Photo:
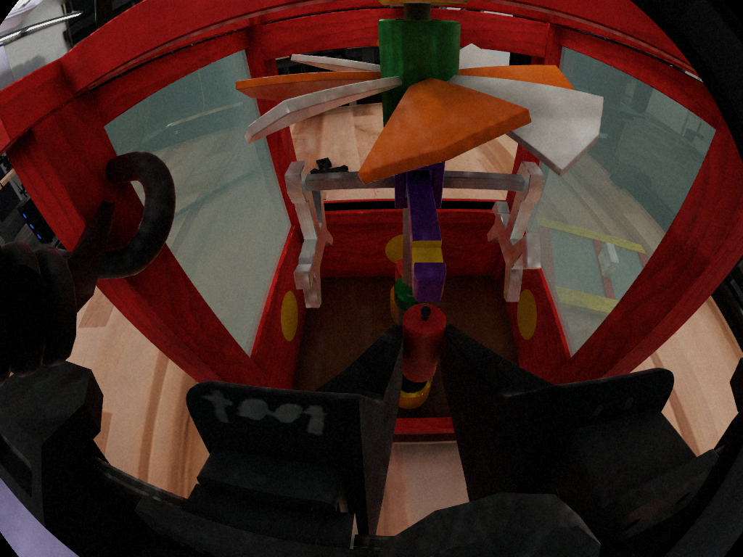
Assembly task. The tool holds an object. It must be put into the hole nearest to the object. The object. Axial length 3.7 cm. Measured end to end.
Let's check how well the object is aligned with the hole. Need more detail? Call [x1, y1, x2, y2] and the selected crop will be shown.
[330, 310, 490, 470]
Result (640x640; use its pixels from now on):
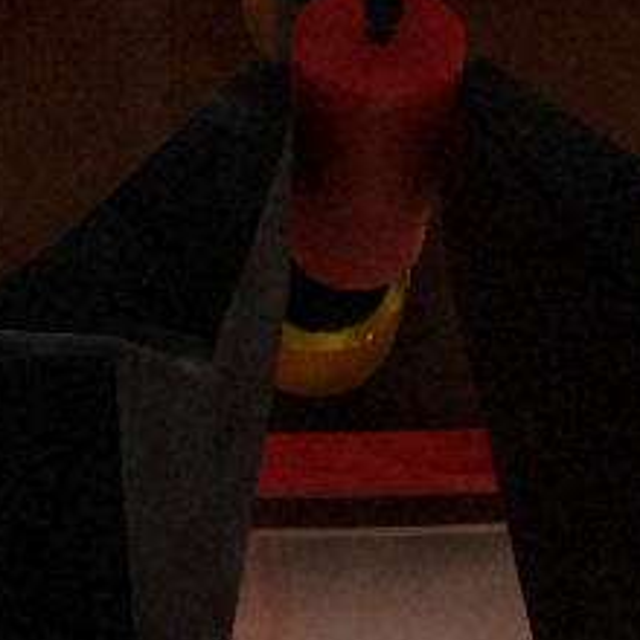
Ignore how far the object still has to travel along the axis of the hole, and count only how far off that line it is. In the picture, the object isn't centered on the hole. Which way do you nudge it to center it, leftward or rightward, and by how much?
Leftward, 2.8 mm
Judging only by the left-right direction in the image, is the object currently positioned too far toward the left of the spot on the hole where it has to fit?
No
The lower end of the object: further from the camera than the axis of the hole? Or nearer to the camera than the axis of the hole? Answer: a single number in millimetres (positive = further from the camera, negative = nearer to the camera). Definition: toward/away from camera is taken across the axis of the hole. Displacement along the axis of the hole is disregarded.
-2.6
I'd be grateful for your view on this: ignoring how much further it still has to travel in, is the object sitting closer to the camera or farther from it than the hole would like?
closer
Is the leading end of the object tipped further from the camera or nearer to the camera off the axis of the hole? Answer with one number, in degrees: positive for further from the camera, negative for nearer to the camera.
-5.9
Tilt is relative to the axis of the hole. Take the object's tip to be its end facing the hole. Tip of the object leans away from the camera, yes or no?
No
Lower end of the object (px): (353, 232)
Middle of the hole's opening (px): (322, 268)
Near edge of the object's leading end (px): (346, 293)
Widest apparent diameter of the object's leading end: 139 px
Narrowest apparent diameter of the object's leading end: 118 px
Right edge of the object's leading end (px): (422, 240)
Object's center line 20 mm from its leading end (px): (369, 119)
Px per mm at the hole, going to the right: 8.8
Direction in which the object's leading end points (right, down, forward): [0.05, 0.72, 0.69]
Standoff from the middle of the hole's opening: 16.8 mm
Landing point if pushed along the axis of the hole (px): (344, 292)
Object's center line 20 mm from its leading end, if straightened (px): (367, 139)
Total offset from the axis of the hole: 3.8 mm
